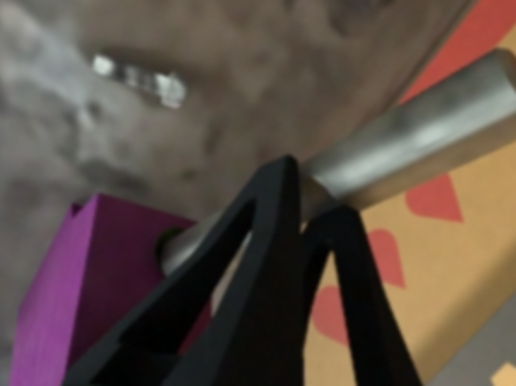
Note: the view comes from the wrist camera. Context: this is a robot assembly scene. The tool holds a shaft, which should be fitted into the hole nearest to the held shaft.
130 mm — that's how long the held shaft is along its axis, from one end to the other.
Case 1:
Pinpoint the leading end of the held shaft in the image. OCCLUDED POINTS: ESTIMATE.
(181, 263)
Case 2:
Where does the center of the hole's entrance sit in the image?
(180, 253)
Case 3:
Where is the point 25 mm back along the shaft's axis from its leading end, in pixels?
(222, 242)
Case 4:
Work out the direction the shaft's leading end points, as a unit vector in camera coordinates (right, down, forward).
[-0.67, 0.43, 0.60]
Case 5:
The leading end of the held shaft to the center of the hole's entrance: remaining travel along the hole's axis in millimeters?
1 mm
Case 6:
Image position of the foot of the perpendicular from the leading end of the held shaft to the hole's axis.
(182, 252)
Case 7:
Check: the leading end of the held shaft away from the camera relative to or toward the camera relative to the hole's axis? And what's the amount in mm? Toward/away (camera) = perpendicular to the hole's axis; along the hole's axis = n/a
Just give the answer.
toward, 3 mm
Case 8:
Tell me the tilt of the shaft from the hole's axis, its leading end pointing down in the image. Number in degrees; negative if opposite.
-2.6
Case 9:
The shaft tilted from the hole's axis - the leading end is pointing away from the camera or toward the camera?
toward
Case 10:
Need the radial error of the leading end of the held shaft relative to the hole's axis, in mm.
4 mm
